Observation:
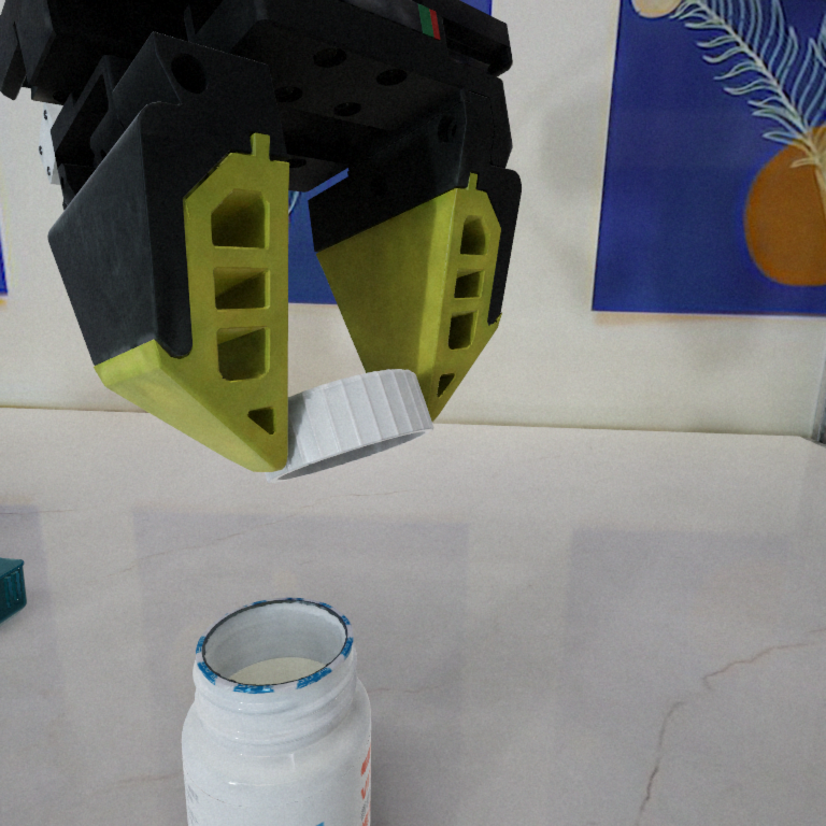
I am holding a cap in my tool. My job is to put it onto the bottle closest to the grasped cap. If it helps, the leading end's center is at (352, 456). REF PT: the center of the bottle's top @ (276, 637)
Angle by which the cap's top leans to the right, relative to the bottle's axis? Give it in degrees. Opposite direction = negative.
-15.6

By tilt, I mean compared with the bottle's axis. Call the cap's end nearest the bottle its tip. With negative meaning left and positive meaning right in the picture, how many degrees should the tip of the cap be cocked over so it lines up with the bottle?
-15.6°

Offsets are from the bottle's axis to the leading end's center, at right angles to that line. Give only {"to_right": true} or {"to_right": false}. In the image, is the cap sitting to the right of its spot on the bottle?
{"to_right": true}

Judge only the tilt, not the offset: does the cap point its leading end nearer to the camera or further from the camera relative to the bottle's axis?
nearer

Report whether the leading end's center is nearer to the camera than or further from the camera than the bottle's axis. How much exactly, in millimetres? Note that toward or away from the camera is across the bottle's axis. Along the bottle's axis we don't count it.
further, 13.6 mm

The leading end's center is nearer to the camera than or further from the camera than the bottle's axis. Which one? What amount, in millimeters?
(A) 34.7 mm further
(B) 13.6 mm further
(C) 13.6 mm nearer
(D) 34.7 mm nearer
B
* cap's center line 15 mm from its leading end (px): (334, 398)
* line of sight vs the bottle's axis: 56.4 degrees
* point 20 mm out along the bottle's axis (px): (273, 557)
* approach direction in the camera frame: [-0.02, 0.97, 0.23]
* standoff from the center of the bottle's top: 38.8 mm
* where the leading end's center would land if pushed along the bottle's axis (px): (353, 599)
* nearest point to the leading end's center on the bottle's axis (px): (270, 477)
